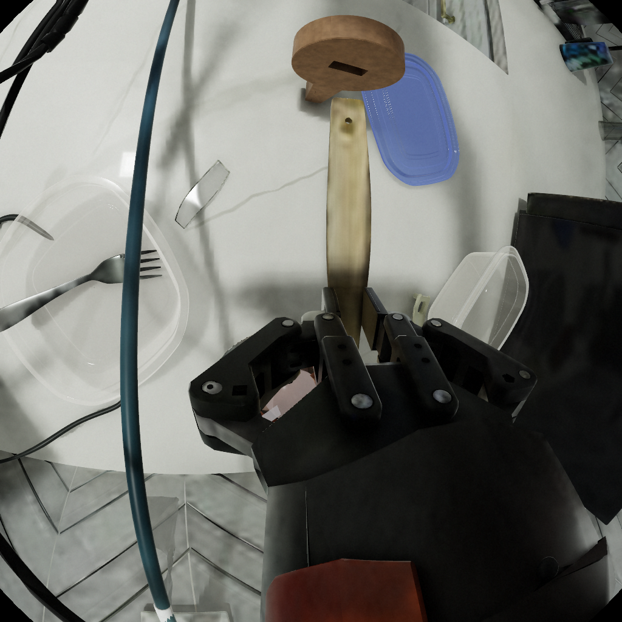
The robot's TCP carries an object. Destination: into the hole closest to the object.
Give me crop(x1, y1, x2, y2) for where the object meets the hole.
crop(230, 0, 450, 220)
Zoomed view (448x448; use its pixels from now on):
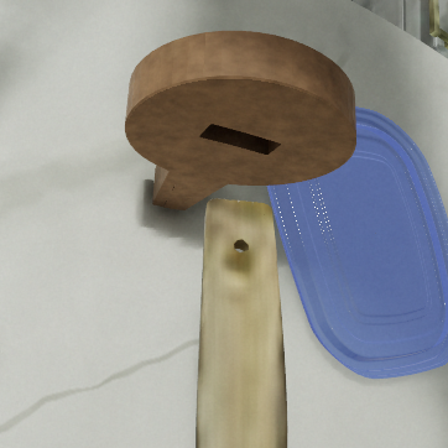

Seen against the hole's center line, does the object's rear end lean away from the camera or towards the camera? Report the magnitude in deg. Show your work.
If it were straight, the object would be seen about 65° from end-on
It's seen about 54° from end-on
Its rear end leans 65 - 54 = 11° towards the camera, so its leading end points away from the camera
Answer: 11° towards

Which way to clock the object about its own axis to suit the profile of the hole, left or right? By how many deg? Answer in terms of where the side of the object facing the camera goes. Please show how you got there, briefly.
Across its leading end, its midline runs from (208, 201) to (268, 208)
Matched to the hole, that would run from (211, 196) to (265, 212)
So it's rolled about 17° left
Answer: 17° right

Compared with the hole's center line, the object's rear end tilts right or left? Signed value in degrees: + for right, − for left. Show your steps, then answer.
Leading end at (238, 204)
50 mm back along its center line: (235, 333)
If it were straight, that would be at (231, 341)
The difference has a component of 3.6 px right
At about 3.21 px/mm, that's 3.6 / 3.21 = 1.1 mm
Its rear end leans asin(1.1 / 50) = 1° that way, so its leading end points left
Answer: 1

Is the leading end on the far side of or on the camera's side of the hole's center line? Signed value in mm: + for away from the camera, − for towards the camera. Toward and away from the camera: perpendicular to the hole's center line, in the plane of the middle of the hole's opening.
-5.1

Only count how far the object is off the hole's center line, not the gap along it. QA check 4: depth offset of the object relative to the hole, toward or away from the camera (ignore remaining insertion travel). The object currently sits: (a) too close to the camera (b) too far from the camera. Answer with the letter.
a
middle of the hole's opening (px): (240, 139)
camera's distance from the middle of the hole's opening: 23.0 cm
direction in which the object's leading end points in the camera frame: [0.06, -0.99, -0.11]
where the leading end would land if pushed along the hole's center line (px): (241, 133)
